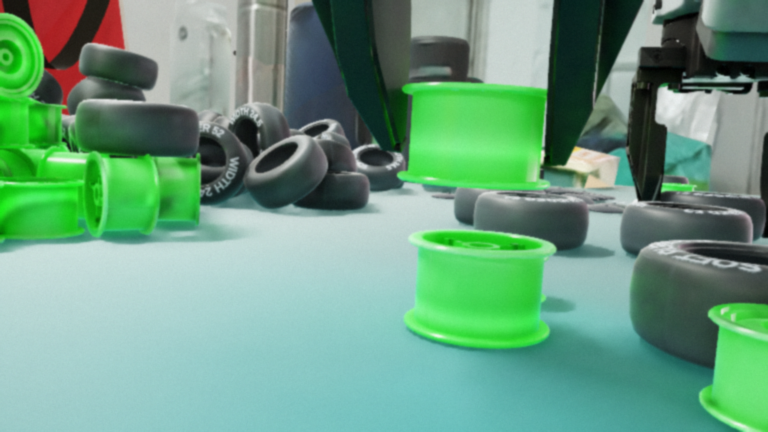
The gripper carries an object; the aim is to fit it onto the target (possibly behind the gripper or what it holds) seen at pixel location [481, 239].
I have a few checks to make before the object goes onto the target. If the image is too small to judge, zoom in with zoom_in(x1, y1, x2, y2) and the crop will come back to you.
zoom_in(320, 10, 630, 320)
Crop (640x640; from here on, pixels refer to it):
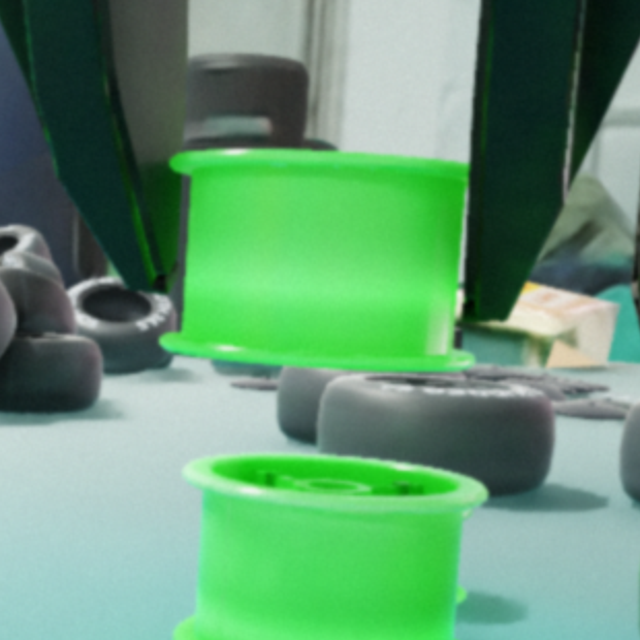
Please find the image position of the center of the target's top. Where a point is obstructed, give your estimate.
[333, 474]
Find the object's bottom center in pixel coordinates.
[314, 356]
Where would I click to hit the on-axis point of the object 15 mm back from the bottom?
[324, 217]
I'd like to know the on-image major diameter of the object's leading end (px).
314
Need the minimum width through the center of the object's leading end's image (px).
21
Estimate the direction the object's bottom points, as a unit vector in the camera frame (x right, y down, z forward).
[-0.05, 0.99, 0.13]
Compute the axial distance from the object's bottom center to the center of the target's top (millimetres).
13
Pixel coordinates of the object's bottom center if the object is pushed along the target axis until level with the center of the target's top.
[306, 477]
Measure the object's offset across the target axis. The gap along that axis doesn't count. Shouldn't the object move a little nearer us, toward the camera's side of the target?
No
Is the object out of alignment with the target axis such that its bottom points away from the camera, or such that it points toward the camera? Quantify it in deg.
1 degree away
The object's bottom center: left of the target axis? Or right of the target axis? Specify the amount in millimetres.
3 mm left
